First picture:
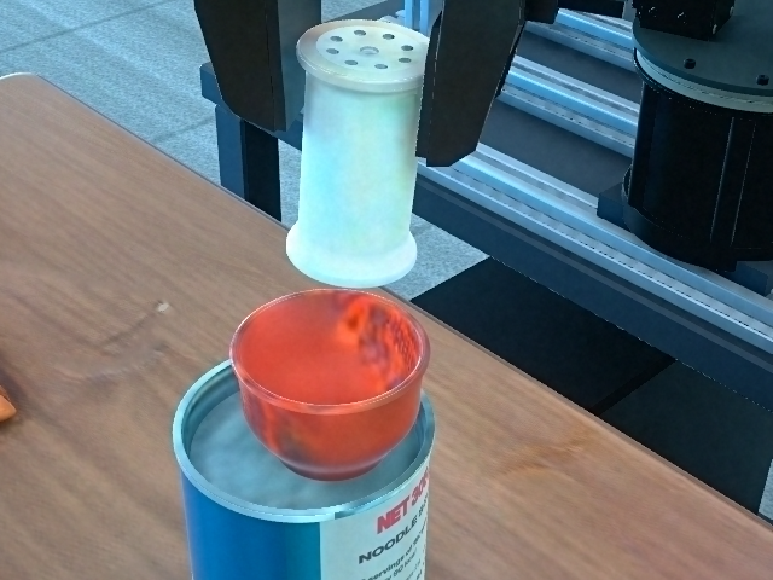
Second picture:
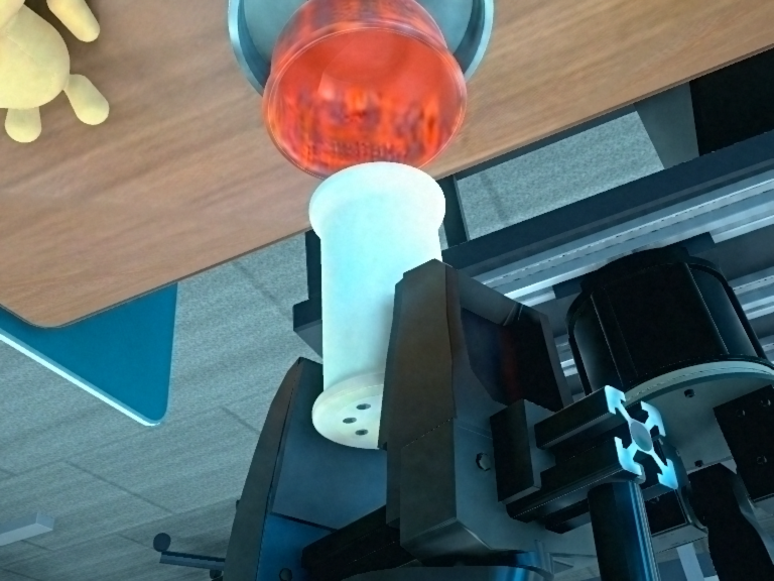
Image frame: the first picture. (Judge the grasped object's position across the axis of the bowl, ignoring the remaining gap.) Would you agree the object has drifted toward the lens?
No

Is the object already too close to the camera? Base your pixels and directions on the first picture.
No

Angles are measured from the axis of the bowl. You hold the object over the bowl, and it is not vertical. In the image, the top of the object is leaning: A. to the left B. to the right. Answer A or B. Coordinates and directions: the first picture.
B

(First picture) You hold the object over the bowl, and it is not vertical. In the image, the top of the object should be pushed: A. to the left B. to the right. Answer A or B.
A

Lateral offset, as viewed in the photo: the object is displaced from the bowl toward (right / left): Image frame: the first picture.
Right

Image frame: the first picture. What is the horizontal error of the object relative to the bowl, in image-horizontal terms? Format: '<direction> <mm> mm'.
right 5.1 mm
